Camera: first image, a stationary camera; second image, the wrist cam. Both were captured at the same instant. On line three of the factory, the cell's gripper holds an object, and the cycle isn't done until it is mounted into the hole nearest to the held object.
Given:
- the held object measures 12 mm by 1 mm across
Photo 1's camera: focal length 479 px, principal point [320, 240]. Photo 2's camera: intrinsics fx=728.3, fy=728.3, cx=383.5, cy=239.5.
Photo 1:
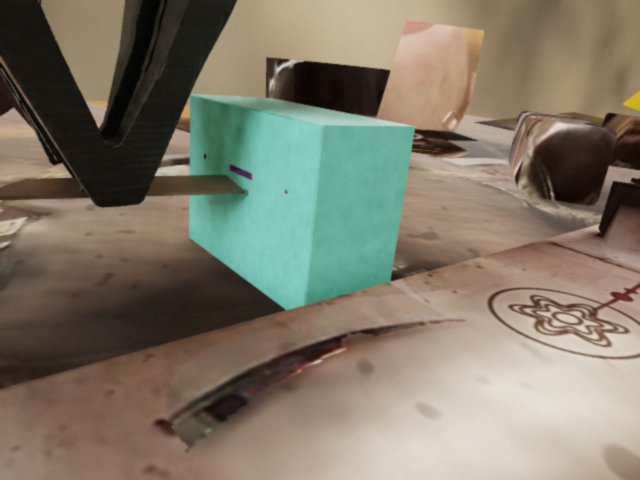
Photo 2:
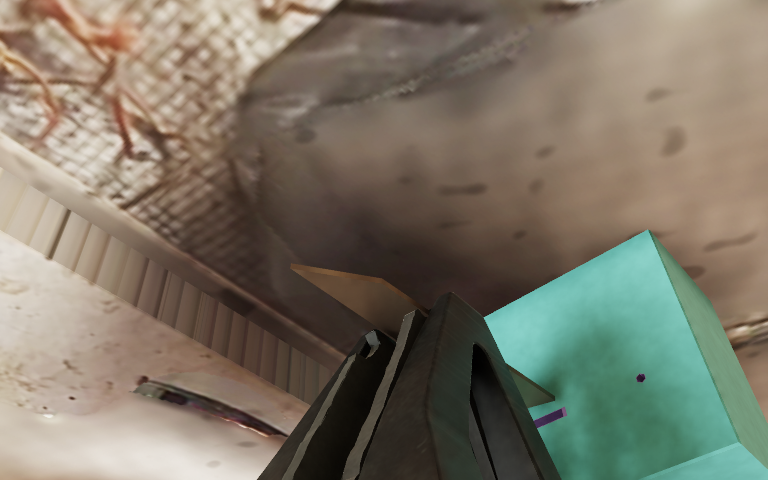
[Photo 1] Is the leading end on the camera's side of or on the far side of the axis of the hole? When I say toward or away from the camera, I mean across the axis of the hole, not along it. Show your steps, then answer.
Photo 1: leading end at [234, 183], hole at [240, 172]
Photo 2: leading end at [530, 405], hole at [535, 424]
Let g be the gap along the axis, d the offset away from photo 1's camera, and s the offset downward in photo 1
s ≈ 3.4 mm
In photo 1 it looks 2.0 mm out along the axis: 0.87 g + 0.49 d - 0.01 s = 2.0
In photo 2 it looks -2.5 mm across the axis (down is positive): -0.92 d - 0.38 s = -2.5
Solving: g = 1.6 mm, d = 1.3 mm
Final answer: far side

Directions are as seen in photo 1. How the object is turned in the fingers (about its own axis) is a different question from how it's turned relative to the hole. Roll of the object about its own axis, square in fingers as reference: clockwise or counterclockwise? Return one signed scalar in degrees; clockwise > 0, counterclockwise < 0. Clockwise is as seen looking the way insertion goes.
8

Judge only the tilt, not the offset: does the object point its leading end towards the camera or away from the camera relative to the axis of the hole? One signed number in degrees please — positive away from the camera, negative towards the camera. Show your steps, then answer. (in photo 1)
If it were straight, the object would be seen about 61° from end-on
It's seen about 60° from end-on
Its tail end leans 61 - 60 = 1° towards the camera, so its leading end points away from the camera
Final answer: 1

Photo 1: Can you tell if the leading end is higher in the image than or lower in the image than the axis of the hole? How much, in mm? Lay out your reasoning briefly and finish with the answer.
Leading end at [234, 183], hole at [240, 172]
Gap along the axis ≈ 1.6 mm
Pushed straight in, it lands at [239, 183]
Its miss has a component of 11.4 px down in the image
Scale that way ≈ 3.36 px/mm
Offset = 11.4 / 3.36 = 3.4 mm
Final answer: lower, 3.4 mm

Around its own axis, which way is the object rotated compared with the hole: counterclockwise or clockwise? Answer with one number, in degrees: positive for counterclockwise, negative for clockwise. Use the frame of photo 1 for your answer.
-10

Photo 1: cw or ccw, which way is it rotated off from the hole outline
cw

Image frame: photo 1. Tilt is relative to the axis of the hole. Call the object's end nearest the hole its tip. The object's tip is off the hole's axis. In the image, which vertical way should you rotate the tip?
Up

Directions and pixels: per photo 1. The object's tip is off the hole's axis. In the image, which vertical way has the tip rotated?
Down
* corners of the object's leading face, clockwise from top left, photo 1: [225, 174], [245, 190], [244, 193], [225, 177]
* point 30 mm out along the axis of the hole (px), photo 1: [139, 177]
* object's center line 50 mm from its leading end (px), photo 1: [46, 189]
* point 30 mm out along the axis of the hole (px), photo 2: [448, 361]
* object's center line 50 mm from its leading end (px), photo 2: [369, 300]
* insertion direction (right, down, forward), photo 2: [0.65, 0.52, 0.55]
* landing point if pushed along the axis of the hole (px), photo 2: [534, 408]

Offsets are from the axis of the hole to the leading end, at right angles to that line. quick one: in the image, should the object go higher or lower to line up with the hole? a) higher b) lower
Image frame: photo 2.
b
